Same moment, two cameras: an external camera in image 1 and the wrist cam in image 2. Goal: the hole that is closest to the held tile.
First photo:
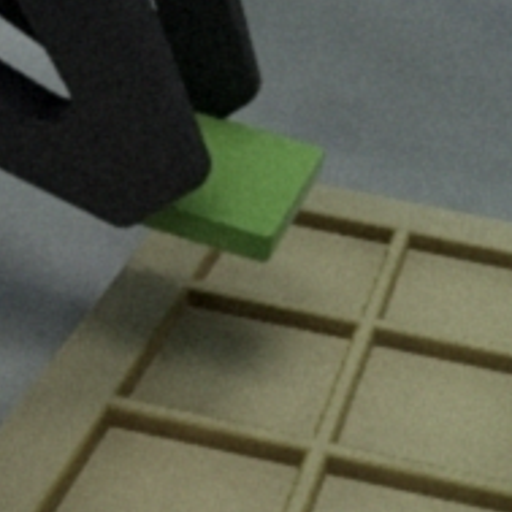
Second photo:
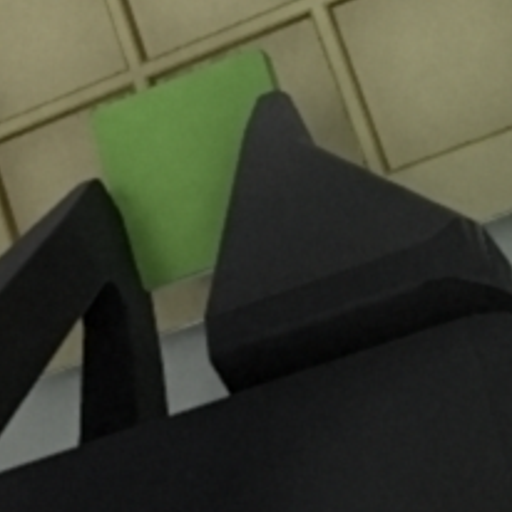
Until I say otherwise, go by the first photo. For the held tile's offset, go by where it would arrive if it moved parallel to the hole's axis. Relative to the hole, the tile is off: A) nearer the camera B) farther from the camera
B

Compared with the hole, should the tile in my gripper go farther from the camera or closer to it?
It should go closer to the camera.

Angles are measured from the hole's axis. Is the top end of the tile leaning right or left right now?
Right

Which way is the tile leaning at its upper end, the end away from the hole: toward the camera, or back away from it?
Toward the camera

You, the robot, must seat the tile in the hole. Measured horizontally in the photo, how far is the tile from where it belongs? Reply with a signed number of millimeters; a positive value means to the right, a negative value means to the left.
-6 mm

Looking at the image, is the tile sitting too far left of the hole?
Yes

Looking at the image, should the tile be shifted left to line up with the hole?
No
